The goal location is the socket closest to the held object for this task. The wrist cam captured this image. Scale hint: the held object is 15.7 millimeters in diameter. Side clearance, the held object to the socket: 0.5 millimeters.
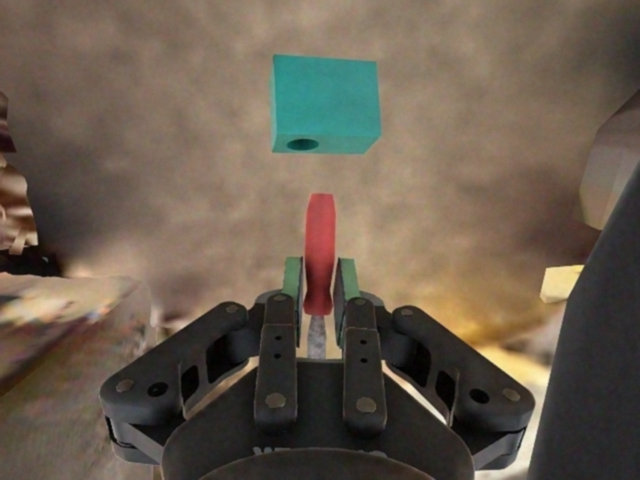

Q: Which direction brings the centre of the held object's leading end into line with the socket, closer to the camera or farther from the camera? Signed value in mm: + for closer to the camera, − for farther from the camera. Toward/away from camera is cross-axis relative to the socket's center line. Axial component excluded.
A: 6.3
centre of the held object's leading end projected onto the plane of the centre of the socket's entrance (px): (319, 148)
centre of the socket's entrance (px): (302, 144)
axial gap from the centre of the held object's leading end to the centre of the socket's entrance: 25.0 mm
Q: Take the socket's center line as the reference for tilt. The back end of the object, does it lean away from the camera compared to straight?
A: Yes
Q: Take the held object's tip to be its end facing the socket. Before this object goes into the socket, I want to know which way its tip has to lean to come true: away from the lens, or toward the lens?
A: Away from the lens
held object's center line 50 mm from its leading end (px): (318, 290)
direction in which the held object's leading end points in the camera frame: [0.03, -1.00, -0.01]
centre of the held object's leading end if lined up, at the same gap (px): (305, 192)
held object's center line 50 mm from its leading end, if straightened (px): (326, 290)
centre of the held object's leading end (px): (321, 194)
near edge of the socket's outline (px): (302, 138)
